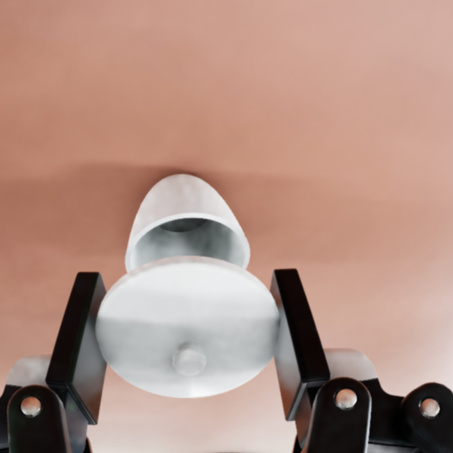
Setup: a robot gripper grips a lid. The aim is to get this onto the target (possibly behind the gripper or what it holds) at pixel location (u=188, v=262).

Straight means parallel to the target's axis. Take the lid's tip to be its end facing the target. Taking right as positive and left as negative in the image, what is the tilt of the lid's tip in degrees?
3.2°
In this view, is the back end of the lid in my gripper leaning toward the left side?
Yes
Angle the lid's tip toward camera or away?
toward
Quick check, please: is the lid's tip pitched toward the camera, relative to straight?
No
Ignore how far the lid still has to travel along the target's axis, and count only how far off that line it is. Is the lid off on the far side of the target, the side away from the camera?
No
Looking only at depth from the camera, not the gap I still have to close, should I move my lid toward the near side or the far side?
Toward the far side.
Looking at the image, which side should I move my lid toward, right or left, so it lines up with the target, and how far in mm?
Right, 2.7 mm
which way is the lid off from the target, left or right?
left
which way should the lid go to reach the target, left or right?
right
